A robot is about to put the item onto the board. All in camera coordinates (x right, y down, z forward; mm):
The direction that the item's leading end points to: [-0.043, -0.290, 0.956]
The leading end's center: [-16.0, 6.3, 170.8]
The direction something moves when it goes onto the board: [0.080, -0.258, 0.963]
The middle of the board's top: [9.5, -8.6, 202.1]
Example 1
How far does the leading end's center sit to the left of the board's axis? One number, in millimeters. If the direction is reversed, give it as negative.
22.8
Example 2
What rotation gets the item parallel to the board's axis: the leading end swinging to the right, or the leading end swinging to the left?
Right
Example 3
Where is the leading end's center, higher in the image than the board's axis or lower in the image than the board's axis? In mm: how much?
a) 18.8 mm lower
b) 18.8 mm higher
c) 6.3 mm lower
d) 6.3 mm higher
c
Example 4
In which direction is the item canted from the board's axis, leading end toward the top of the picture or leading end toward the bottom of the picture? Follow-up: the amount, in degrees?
Up, 2°
